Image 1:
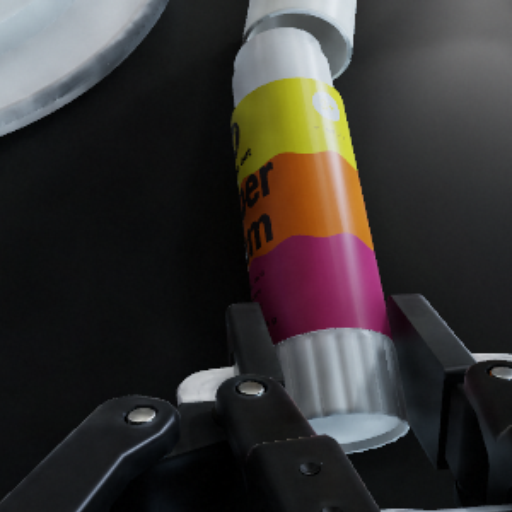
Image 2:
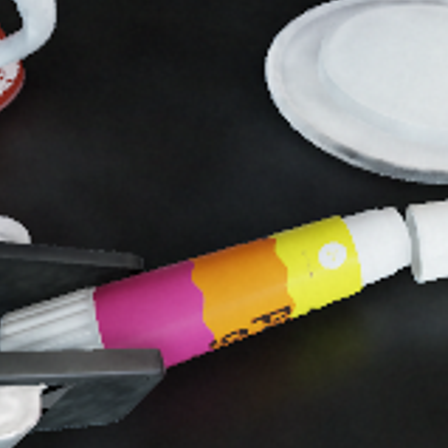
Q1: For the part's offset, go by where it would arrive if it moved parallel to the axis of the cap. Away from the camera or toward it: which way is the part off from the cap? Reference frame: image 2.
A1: away
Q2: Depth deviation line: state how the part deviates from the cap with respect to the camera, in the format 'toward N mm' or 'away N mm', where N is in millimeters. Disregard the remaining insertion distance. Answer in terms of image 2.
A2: away 2.2 mm
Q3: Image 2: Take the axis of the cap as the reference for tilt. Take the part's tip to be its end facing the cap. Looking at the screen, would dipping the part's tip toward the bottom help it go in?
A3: Yes
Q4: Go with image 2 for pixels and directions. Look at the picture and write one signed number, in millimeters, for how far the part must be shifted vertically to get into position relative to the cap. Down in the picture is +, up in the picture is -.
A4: +4.2 mm
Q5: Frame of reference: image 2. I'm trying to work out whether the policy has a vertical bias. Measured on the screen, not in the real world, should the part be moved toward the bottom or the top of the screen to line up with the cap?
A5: Bottom
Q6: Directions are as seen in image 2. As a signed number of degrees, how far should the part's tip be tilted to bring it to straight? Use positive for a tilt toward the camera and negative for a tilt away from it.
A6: +10°
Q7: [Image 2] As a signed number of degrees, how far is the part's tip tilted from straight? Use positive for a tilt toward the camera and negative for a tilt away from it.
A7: -10°
